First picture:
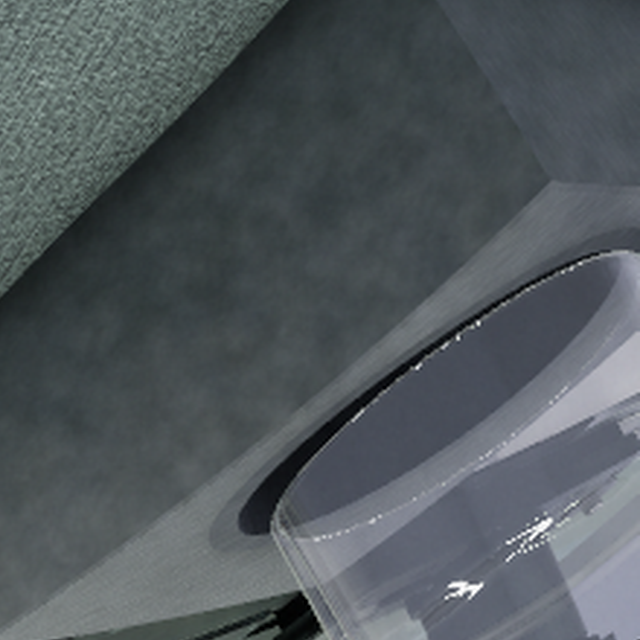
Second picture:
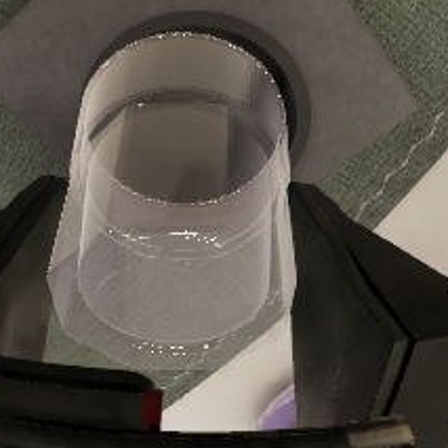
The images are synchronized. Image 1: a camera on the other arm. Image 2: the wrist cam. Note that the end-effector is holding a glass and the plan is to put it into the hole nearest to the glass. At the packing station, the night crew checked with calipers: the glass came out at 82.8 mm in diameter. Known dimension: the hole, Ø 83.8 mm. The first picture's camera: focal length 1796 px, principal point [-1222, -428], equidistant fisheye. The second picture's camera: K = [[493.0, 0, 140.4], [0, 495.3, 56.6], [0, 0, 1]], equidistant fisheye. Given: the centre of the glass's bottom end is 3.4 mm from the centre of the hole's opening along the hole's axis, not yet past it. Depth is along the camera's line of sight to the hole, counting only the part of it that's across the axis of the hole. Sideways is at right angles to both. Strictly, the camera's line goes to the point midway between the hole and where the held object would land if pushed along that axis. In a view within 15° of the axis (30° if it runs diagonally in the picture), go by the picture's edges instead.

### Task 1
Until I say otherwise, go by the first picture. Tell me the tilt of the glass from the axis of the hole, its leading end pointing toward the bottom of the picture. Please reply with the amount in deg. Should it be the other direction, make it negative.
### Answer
1

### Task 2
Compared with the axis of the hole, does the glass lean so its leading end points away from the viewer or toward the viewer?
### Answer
away

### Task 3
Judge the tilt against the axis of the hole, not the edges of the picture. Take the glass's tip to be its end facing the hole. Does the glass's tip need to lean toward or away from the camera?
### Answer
It needs to lean toward the camera.
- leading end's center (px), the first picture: [463, 407]
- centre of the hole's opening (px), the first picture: [435, 404]
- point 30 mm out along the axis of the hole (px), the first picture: [499, 544]
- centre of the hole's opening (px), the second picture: [194, 125]
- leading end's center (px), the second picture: [182, 128]
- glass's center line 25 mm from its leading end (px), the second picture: [180, 166]
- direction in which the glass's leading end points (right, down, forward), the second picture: [0.10, -0.41, 0.91]
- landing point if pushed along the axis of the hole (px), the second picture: [182, 124]
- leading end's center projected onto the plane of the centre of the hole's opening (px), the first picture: [456, 391]
